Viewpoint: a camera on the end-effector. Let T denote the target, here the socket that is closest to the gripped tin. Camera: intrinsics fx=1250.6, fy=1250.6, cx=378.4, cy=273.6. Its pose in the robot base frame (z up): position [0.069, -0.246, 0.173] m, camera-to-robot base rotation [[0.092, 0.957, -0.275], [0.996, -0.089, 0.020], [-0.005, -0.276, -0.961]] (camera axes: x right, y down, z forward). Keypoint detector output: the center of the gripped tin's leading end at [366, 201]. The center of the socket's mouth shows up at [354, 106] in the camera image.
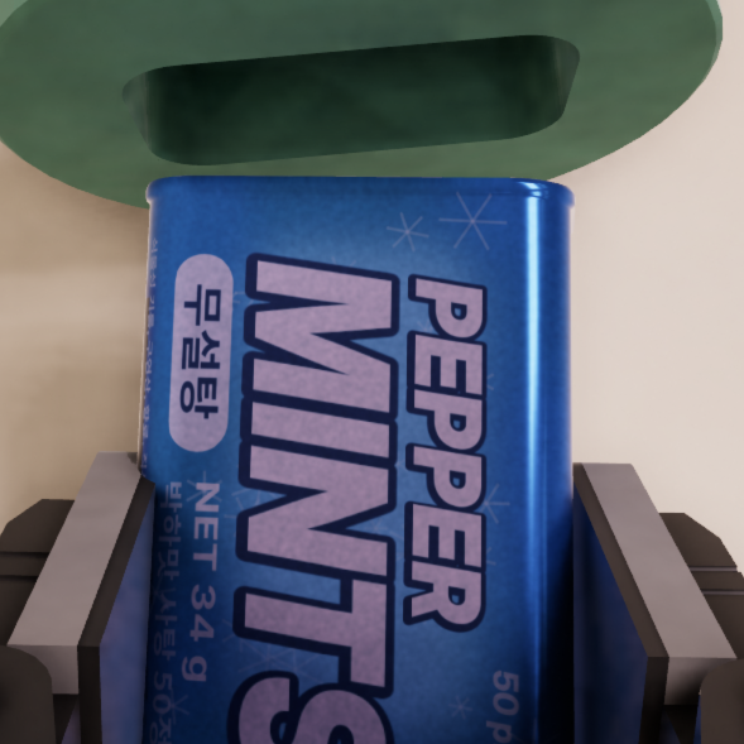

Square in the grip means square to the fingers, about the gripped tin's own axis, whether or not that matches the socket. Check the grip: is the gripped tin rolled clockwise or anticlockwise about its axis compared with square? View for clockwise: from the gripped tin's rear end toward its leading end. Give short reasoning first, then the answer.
Across its leading end, its midline runs from [165, 199] to [575, 203]
Square in the fingers, that would run from [158, 192] to [572, 210]
So it's rolled about 9° anticlockwise
So: anticlockwise
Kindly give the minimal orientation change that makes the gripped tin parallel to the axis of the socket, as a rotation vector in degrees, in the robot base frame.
[0, -6, 7]
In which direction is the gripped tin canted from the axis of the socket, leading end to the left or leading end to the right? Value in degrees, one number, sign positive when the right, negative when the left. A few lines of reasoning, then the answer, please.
Leading end at [366, 201]
50 mm back along its center line: [346, 708]
If it were straight, that would be at [414, 714]
The difference has a component of 69.2 px to the left
At about 10.64 px/mm, that's 69.2 / 10.64 = 6.5 mm
Its rear end leans asin(6.5 / 50) = 7° that way, so its leading end points to the right
So: 7
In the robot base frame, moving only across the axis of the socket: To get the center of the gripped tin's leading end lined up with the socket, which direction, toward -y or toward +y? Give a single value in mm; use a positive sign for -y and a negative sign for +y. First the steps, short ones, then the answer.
Move to the right ≈ -0.3 mm, along [0.00, 1.00, 0.02]
Move away from the viewer ≈ 0.5 mm, along [0.00, 0.02, -1.00]
y: -0.3 × 1.0 + 0.5 × 0.02 = -0.3 mm
So: 0.3
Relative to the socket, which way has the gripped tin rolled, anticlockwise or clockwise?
anticlockwise
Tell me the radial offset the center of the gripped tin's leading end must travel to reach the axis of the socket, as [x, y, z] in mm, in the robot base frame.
[0.0, -0.3, -0.5]
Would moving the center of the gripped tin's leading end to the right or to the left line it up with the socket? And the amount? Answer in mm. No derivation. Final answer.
left, 0.3 mm
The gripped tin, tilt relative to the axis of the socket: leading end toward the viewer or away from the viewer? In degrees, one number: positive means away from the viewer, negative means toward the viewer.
-6
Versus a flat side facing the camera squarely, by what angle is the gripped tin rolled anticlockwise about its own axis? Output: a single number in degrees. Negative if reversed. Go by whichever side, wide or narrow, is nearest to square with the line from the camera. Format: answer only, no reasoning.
8
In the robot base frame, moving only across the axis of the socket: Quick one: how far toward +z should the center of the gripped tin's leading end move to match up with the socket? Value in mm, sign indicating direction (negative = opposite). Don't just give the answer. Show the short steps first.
Move to the right ≈ -0.3 mm, along [0.00, 1.00, 0.02]
Move away from the viewer ≈ 0.5 mm, along [0.00, 0.02, -1.00]
z: -0.3 × 0.02 + 0.5 × -1.0 = -0.5 mm
So: -0.5
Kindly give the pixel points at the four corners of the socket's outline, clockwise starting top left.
[109, 71], [591, 29], [555, 134], [158, 170]
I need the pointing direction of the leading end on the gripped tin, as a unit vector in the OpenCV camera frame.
[0.04, -0.99, 0.17]
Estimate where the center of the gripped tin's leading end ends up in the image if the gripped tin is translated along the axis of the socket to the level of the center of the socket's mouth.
[357, 104]
